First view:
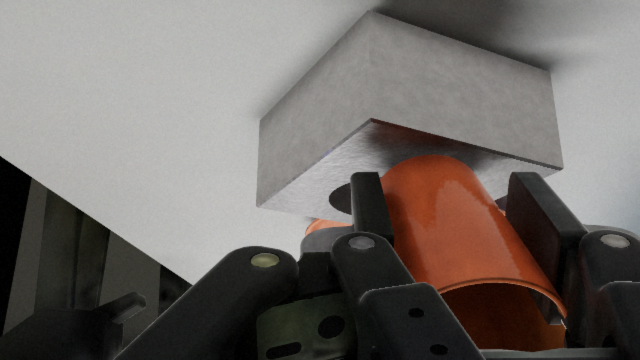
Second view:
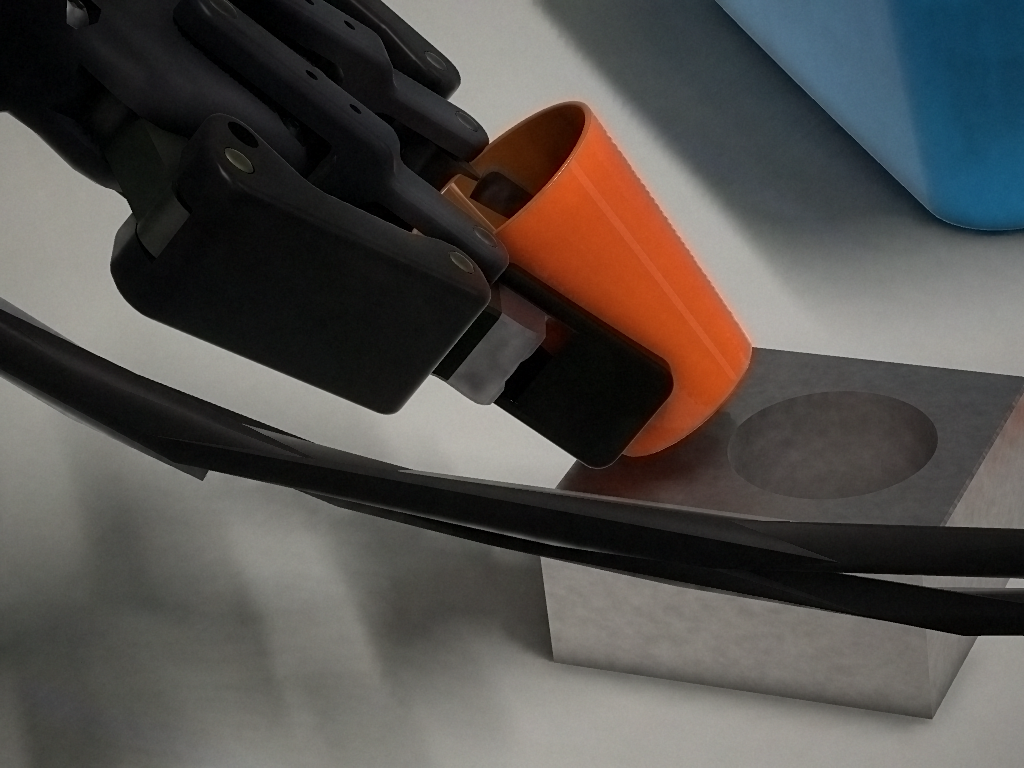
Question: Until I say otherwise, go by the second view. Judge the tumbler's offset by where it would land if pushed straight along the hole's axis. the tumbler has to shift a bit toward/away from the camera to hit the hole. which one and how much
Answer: toward, 5.4 mm
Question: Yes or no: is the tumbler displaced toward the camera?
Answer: No
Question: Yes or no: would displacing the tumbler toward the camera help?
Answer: Yes
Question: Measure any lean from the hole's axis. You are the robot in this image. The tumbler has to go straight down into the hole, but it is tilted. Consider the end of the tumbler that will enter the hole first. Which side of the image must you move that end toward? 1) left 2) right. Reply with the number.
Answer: 1
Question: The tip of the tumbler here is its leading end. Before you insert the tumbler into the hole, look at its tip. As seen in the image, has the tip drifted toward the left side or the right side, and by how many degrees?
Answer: The right side, 33 degrees
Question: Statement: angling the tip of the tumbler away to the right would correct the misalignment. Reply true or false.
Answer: false
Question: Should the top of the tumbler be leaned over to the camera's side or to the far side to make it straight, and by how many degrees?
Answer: To the camera's side, 2 degrees.
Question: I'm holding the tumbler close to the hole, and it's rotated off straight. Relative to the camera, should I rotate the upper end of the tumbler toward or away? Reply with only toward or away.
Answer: toward
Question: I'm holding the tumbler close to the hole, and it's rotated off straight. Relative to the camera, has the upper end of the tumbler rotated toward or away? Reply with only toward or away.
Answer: away
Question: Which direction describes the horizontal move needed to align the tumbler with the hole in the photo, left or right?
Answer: Right
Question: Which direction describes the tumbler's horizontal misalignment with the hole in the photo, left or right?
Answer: Left
